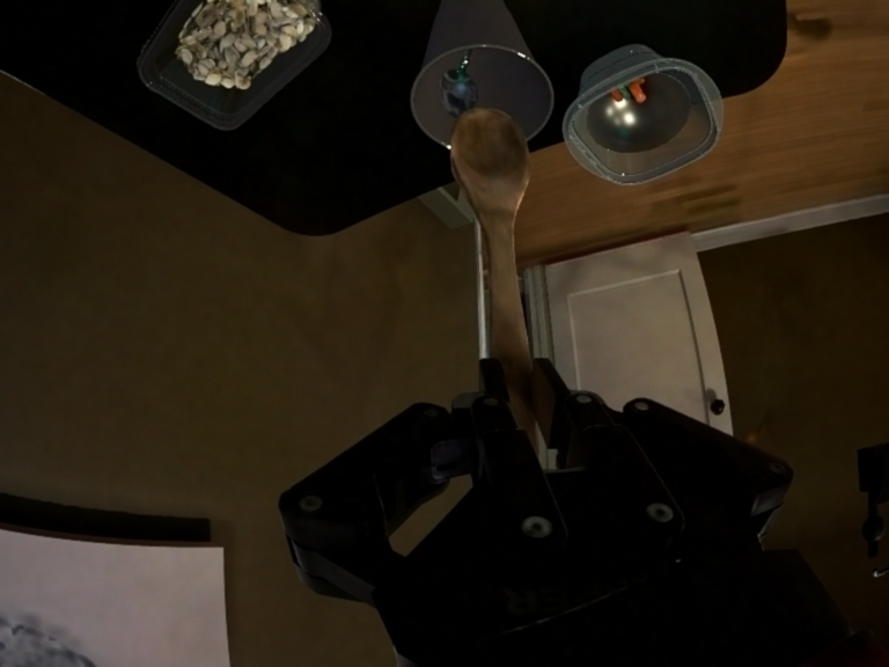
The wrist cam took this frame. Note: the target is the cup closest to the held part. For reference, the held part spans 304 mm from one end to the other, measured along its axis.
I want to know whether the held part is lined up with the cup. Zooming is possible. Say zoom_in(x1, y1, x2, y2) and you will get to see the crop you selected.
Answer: zoom_in(340, 0, 630, 290)
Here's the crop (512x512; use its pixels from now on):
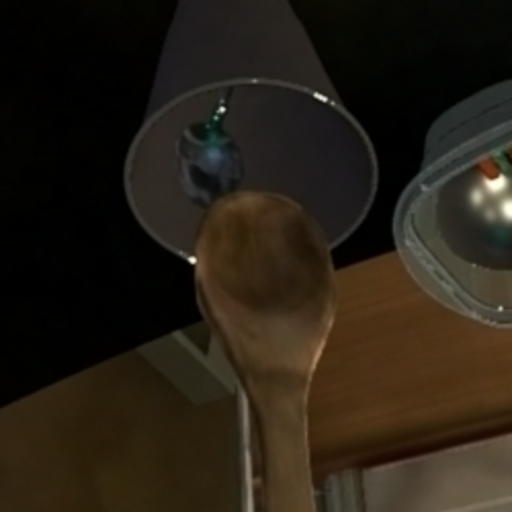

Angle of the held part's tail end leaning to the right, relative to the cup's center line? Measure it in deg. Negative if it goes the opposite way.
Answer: +1

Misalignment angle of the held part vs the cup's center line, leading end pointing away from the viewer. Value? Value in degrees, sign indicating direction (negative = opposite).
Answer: +2

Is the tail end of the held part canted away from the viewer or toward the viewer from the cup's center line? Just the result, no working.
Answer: Toward

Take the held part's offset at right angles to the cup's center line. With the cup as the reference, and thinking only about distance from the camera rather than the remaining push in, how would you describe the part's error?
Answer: Closer to the camera than the target

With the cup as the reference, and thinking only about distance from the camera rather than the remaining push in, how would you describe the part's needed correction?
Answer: Further from the camera
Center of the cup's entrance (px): [252, 186]
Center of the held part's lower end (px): [255, 197]
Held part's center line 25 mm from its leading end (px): [261, 239]
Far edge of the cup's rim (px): [260, 269]
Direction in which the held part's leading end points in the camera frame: [-0.01, -0.93, 0.38]
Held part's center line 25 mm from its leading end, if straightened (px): [260, 241]
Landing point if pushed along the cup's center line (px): [253, 177]
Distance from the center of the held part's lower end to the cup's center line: 4.5 mm
